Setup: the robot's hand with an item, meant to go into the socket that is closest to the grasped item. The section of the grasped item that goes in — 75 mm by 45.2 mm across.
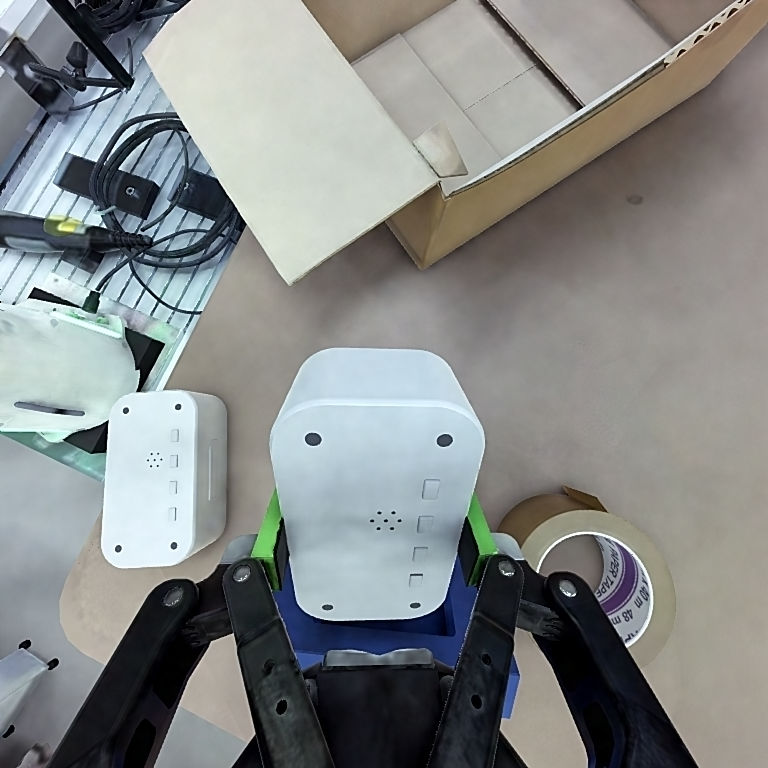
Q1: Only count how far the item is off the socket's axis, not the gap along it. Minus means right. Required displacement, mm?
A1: -9 mm
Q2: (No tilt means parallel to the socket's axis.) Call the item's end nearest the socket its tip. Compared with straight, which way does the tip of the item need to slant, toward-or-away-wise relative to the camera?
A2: Toward the camera
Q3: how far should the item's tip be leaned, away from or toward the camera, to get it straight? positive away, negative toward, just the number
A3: -12°
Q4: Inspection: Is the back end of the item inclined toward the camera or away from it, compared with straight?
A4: The back end is inclined 12° toward the camera.
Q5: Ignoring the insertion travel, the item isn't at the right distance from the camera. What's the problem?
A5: It's too close to the camera.
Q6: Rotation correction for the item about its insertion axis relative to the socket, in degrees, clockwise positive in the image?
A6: +7
